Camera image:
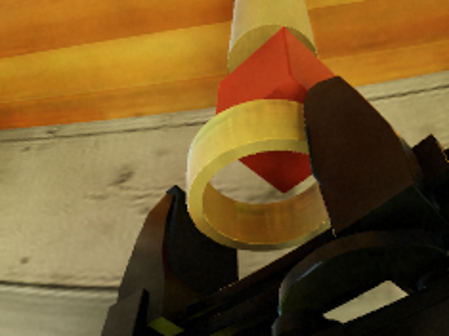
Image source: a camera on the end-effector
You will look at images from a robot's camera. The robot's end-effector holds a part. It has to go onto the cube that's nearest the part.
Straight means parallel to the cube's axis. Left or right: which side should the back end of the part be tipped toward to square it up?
Left
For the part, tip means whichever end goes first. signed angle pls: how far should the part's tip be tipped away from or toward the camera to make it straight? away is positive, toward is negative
+3°
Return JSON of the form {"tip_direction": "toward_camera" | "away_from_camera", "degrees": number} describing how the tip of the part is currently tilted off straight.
{"tip_direction": "toward_camera", "degrees": 3}
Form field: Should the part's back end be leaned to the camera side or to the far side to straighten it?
The back end should be leaned 3° to the camera side.
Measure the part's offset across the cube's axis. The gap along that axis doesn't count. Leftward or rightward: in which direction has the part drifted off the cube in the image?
Leftward
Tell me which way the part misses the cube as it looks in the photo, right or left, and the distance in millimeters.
Left, 6.0 millimeters
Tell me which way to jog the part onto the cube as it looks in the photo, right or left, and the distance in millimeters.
Right, 6.0 millimeters
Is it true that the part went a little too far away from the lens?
Yes
